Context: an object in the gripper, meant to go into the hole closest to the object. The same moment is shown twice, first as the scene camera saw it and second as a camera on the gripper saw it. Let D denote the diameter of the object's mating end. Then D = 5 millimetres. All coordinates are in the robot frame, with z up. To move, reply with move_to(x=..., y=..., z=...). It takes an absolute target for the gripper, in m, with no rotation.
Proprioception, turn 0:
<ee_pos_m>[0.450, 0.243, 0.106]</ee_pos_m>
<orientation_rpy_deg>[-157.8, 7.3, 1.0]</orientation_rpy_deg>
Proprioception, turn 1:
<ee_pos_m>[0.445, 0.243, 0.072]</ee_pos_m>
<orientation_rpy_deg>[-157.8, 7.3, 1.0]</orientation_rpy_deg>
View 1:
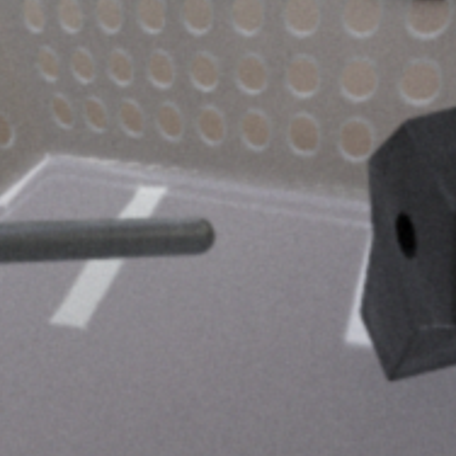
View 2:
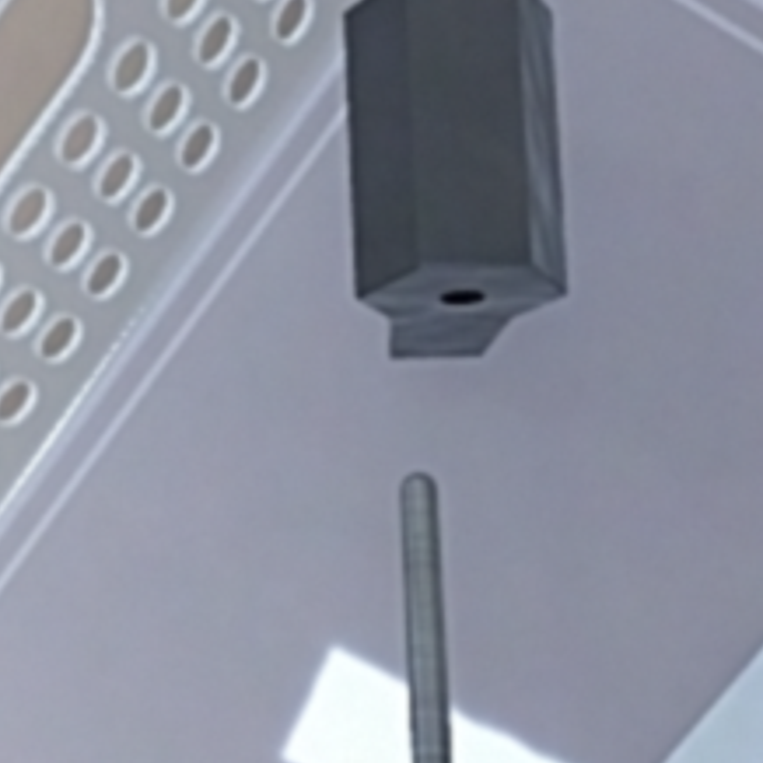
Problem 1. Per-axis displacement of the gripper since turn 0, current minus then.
[-0.005, 0.000, -0.034]
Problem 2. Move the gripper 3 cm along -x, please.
move_to(x=0.415, y=0.243, z=0.072)
